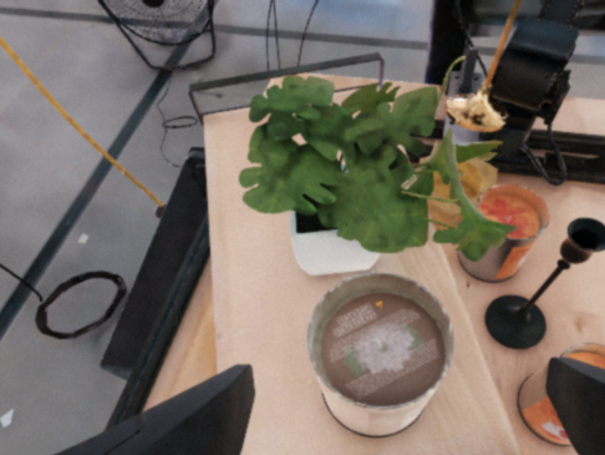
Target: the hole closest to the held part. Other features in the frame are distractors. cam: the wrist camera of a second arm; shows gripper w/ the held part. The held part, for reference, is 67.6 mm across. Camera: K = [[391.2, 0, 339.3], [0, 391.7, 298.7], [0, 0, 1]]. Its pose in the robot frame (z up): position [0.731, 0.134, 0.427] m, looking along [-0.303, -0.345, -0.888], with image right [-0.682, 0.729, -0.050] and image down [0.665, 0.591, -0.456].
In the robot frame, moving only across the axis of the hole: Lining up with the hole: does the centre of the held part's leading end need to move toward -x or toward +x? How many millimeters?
+x, 10.1 mm
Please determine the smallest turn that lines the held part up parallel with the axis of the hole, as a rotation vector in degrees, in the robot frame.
[0, 10, 0]
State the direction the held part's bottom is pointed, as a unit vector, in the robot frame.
[0.17, 0.00, -0.99]
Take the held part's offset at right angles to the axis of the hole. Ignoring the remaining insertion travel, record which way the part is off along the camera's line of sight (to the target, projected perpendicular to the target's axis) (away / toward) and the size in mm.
Away, 10.8 mm
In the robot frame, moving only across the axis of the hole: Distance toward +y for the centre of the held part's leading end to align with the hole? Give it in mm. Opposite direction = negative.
+3.8
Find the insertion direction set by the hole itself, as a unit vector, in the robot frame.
[0.00, 0.00, -1.00]
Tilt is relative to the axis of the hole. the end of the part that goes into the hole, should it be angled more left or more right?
right
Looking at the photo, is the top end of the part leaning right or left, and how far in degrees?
Right, 4°
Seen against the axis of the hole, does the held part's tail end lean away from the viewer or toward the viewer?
Away
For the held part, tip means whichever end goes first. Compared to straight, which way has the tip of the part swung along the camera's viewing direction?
Toward the camera
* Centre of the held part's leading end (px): (475, 113)
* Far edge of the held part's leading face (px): (480, 98)
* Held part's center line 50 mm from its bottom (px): (494, 65)
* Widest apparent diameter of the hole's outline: 55 px
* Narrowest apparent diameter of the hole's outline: 40 px
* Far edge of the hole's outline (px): (461, 160)
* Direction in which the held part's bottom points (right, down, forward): [-0.07, 0.56, 0.83]
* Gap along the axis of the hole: 87.6 mm
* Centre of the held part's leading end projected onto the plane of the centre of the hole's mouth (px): (458, 173)
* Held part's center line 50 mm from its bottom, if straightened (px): (489, 68)
